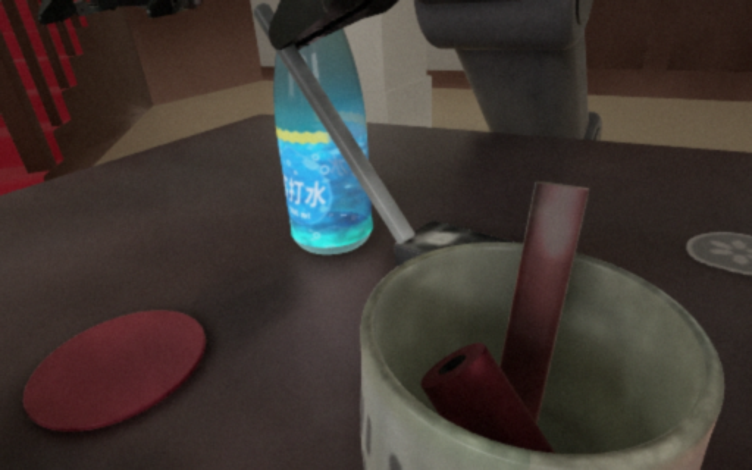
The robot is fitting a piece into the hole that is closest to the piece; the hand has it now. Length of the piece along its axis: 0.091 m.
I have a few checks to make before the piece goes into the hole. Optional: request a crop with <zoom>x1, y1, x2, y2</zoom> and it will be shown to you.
<zoom>310, 50, 640, 380</zoom>
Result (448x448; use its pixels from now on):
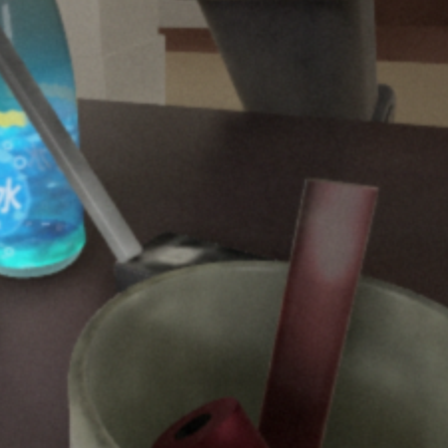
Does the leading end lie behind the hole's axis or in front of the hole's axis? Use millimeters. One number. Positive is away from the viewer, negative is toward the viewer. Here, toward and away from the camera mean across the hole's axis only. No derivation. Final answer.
1.5
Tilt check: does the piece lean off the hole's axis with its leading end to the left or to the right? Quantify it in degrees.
0.5° left
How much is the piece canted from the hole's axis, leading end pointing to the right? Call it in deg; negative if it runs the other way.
-0.5
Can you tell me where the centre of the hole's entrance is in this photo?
[192, 426]
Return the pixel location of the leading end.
[132, 257]
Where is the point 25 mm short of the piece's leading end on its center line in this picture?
[76, 169]
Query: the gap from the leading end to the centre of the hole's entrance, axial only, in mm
40.2
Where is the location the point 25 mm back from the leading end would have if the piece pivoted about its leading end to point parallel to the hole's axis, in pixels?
[75, 169]
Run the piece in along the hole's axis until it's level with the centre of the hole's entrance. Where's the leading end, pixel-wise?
[226, 402]
